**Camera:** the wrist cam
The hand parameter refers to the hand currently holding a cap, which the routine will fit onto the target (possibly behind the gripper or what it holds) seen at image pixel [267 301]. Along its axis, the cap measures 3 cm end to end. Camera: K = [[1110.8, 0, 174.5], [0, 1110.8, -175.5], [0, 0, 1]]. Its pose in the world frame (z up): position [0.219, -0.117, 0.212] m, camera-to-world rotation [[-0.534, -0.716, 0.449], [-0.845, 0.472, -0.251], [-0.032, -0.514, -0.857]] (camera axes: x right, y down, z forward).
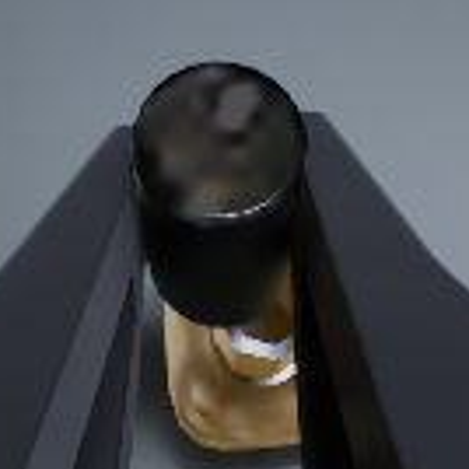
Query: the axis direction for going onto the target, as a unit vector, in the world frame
[0.00, 0.00, -1.00]
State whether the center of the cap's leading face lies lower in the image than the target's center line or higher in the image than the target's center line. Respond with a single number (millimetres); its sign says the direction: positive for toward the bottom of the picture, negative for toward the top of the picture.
-4
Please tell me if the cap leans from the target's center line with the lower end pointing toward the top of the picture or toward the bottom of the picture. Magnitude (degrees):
9° down
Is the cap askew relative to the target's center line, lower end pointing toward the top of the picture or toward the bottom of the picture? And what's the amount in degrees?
9° down
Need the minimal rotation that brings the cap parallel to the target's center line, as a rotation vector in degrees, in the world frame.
[-5, -8, 0]
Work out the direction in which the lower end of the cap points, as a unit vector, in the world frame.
[-0.14, 0.08, -0.99]
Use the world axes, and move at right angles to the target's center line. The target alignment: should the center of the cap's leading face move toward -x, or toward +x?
-x
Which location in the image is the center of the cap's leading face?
(220, 254)
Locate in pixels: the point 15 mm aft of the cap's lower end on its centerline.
(219, 201)
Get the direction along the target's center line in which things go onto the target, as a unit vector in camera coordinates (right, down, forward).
[0.03, 0.51, 0.86]
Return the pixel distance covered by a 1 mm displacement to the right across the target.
9.0
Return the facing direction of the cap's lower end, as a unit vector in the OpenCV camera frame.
[0.03, 0.64, 0.76]
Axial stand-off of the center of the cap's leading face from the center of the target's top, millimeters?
Hard to tell when looking along the axis: about 0 to 8 mm. A look from the side would settle it.
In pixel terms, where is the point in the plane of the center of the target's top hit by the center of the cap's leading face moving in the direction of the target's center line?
(220, 263)
